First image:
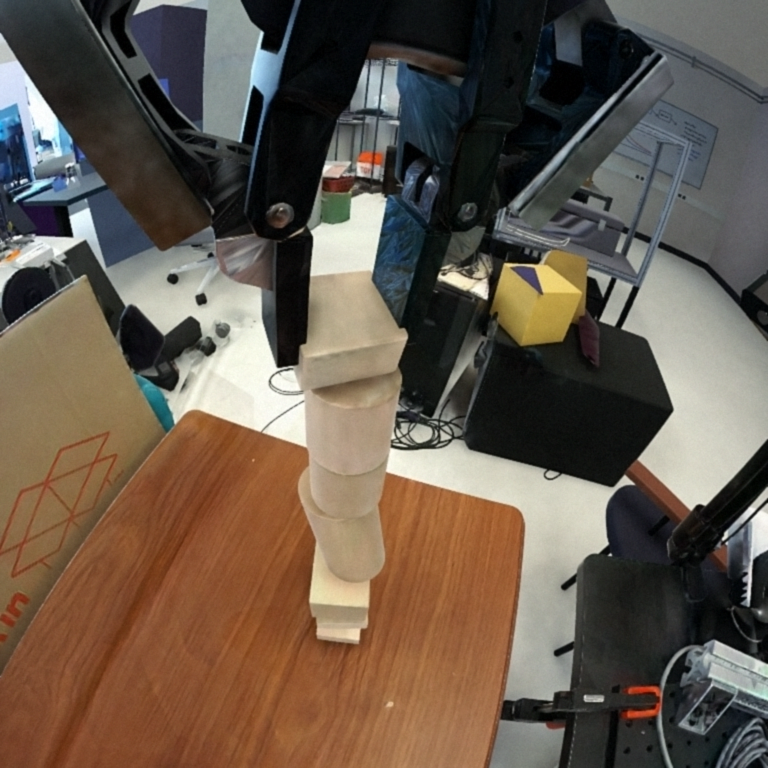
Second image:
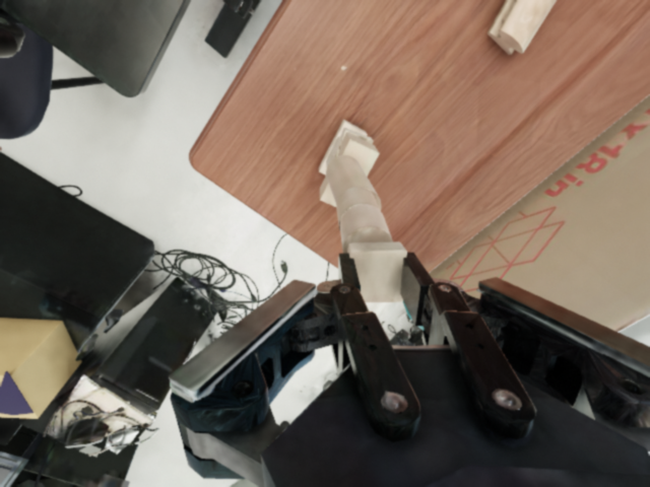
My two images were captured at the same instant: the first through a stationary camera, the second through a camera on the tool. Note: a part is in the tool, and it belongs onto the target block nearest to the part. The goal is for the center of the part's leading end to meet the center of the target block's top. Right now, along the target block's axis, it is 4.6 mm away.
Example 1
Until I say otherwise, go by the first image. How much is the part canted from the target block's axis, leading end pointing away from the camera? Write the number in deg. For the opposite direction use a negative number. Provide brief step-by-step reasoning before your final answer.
Leading end at (334, 343)
10 mm back along its center line: (339, 319)
If it were straight, that would be at (336, 314)
The difference has a component of 3.7 px closer to the camera
At about 1.86 px/mm, that's 3.7 / 1.86 = 2.0 mm
Its tail end leans asin(2.0 / 10) = 12° that way, so its leading end points farther from the camera
=> 12
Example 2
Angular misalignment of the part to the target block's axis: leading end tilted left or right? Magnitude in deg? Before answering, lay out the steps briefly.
Leading end at (334, 343)
10 mm back along its center line: (339, 319)
If it were straight, that would be at (336, 314)
The difference has a component of 3.2 px right
At about 3.56 px/mm, that's 3.2 / 3.56 = 0.9 mm
Its tail end leans asin(0.9 / 10) = 5° that way, so its leading end points left
=> Left, 5 degrees
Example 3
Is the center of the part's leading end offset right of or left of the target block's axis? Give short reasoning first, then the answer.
Leading end at (334, 343), target block at (353, 372)
Gap along the axis ≈ 4.6 mm
Pushed straight on, it lands at (334, 355)
Its miss has a component of 19.9 px left
Scale that way ≈ 3.37 px/mm
Offset = 19.9 / 3.37 = 5.9 mm
=> Left
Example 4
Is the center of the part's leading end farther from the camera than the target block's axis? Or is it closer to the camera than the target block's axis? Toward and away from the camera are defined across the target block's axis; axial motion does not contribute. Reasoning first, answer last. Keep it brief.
The first image: leading end at (334, 343), target block at (353, 372)
The second image: leading end at (372, 266), target block at (368, 249)
Let g be the gap along the axis, d the offset away from the first image's camera, and s the offset to the right in the first image
s ≈ -5.9 mm
In the first image it looks 8.1 mm out along the axis: 0.77 g + 0.63 d + 0.02 s = 8.1
In the second image it looks 0.1 mm across the axis (right is positive): -0.62 d - 0.79 s = 0.1
Solving: g = 4.7 mm, d = 7.4 mm
=> Farther
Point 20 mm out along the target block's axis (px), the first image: (358, 313)
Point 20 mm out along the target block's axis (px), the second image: (373, 269)
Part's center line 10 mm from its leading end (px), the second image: (375, 274)
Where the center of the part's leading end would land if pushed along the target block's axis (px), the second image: (371, 262)
